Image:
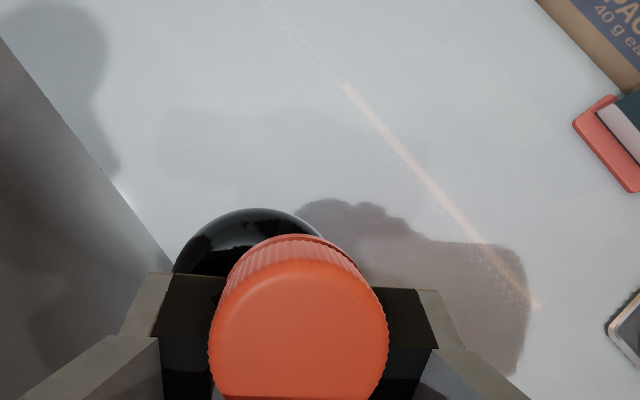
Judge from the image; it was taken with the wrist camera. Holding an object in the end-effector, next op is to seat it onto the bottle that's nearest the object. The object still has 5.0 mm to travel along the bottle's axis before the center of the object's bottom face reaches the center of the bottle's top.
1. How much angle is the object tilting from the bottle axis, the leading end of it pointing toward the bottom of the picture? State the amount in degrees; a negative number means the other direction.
-15.0

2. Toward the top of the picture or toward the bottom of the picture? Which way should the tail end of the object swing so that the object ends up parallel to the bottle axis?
up

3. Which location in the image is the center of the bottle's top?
(233, 302)

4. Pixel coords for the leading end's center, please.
(294, 304)

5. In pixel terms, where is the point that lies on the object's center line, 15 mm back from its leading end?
(299, 334)

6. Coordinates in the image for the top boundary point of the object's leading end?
(296, 233)

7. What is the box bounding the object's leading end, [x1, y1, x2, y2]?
[221, 233, 365, 374]

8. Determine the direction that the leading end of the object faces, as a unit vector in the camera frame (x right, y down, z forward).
[-0.11, -0.08, 0.99]

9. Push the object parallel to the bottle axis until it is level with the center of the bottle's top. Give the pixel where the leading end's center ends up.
(294, 302)

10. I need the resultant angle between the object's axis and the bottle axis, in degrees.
15.3
